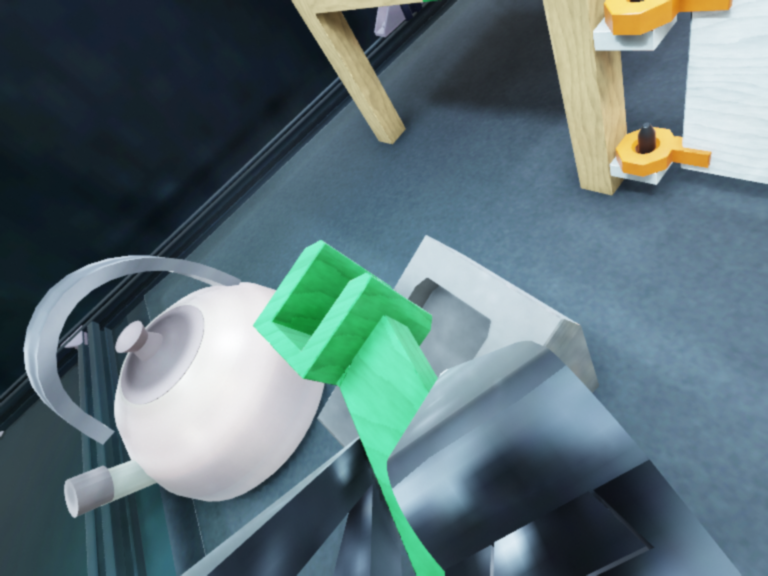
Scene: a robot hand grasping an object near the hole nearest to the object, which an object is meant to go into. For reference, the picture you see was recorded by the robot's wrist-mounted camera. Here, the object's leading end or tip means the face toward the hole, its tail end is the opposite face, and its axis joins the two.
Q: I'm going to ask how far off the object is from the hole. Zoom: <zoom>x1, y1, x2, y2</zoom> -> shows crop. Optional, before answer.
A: <zoom>210, 160, 560, 510</zoom>
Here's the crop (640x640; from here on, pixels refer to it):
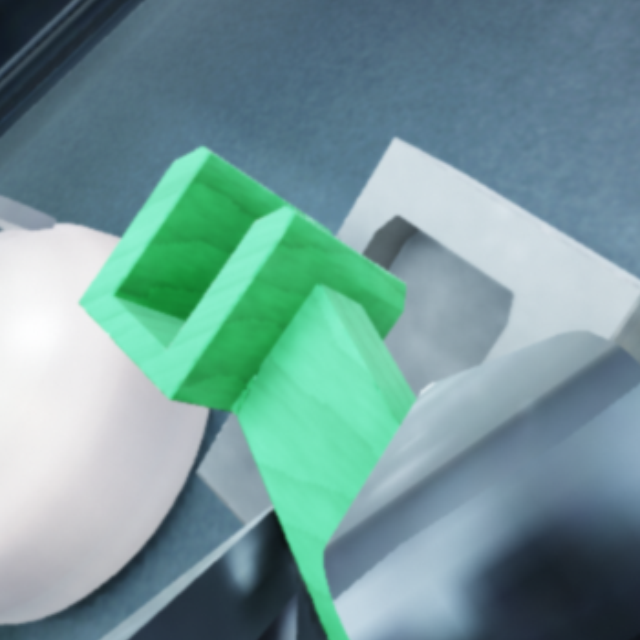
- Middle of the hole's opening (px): [400, 335]
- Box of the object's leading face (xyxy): [235, 226, 417, 432]
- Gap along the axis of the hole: 4.7 mm
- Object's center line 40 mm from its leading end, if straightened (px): [165, 315]
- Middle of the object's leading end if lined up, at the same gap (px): [388, 334]
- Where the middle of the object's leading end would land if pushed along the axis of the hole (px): [335, 325]
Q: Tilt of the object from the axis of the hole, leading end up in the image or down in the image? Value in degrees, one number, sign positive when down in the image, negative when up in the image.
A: 10
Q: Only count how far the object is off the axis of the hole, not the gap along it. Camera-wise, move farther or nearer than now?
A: Nearer
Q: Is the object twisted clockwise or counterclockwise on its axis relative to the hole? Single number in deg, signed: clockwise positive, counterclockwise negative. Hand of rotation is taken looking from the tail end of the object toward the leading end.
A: -1
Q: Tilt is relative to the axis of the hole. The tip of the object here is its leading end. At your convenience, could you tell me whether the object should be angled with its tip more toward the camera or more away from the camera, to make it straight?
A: Toward
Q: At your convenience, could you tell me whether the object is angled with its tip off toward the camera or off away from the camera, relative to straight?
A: Away
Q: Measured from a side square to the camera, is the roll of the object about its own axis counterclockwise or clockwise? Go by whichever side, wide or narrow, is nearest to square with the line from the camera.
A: Clockwise
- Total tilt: 11 deg
